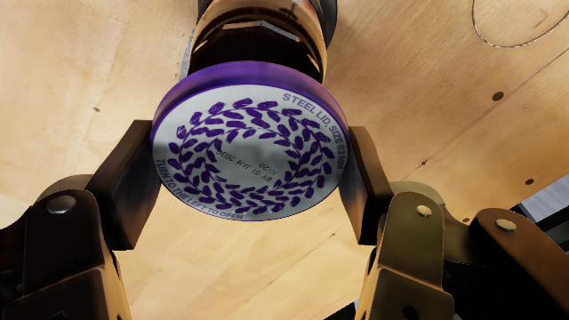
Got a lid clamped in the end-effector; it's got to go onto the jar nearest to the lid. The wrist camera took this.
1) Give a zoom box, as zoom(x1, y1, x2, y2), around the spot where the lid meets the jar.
zoom(120, 0, 400, 280)
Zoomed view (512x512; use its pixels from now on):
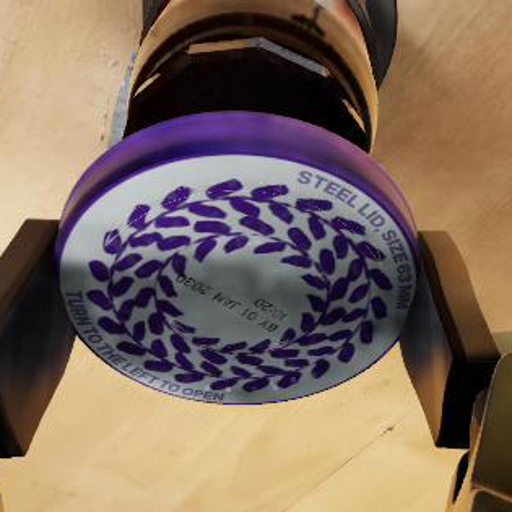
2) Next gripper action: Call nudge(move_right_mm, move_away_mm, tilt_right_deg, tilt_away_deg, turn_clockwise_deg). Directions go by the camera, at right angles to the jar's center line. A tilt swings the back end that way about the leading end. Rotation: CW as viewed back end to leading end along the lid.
nudge(-2.6, -0.5, -4, -6, 0)
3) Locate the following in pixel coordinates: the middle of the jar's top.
(244, 176)
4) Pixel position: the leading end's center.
(243, 270)
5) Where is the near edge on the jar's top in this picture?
(263, 47)
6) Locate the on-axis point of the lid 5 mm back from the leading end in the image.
(242, 289)
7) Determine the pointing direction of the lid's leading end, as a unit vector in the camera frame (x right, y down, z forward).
[-0.05, -0.71, 0.70]
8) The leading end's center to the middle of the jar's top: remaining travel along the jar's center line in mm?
37.1 mm
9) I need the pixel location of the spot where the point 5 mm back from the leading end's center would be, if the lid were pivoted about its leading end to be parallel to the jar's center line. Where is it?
(241, 286)
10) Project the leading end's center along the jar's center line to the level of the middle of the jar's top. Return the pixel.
(255, 179)
